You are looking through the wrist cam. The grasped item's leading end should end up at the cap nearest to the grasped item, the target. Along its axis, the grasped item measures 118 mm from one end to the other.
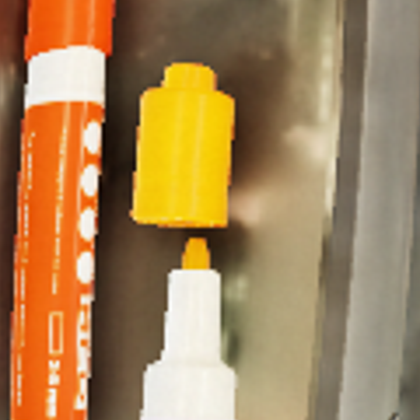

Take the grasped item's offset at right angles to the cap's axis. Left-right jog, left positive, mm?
3.7 mm
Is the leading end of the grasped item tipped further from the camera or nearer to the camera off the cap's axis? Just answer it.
Further
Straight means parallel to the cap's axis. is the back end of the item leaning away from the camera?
no
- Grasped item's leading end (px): (197, 240)
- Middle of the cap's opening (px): (179, 223)
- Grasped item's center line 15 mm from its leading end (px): (193, 318)
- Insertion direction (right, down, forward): [0.07, -1.00, -0.03]
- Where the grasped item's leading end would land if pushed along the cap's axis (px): (198, 224)
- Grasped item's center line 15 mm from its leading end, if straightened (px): (191, 318)
